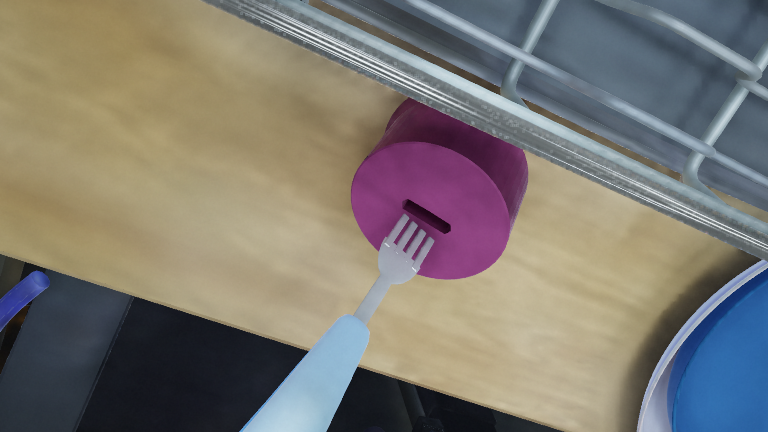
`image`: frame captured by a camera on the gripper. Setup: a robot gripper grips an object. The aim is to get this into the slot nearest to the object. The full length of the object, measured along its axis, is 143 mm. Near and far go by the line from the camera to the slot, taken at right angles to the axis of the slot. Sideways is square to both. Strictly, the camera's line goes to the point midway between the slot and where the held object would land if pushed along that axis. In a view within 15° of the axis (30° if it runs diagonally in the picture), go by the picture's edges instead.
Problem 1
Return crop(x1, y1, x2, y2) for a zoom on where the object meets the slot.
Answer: crop(310, 160, 500, 350)
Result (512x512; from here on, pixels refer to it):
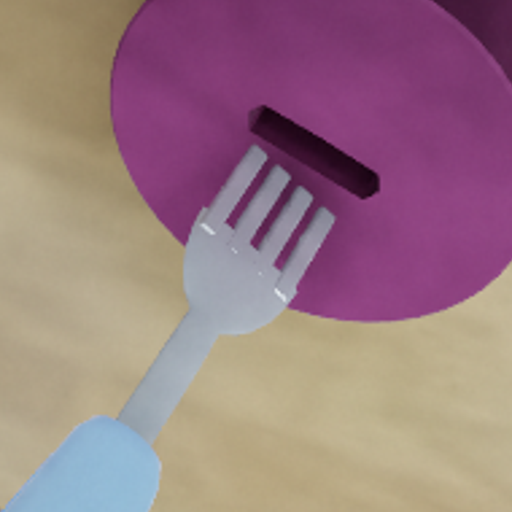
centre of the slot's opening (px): [313, 151]
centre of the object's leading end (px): [294, 181]
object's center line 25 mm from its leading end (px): [226, 288]
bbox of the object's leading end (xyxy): [249, 141, 338, 220]
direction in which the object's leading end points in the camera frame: [0.43, -0.60, 0.67]
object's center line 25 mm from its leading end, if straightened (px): [237, 282]
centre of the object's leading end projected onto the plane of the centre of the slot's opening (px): [299, 172]
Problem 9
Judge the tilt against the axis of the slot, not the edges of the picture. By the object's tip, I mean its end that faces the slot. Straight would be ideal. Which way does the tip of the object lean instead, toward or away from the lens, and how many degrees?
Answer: Toward the lens, 5.0°
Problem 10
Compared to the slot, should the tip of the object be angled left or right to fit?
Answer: Left.
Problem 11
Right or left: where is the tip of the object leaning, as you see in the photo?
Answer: right
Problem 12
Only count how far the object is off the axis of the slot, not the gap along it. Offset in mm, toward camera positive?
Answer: -5.1 mm
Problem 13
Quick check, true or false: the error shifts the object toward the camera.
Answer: False
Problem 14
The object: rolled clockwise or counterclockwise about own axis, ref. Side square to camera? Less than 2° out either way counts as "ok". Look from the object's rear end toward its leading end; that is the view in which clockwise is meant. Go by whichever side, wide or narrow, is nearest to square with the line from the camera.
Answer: clockwise
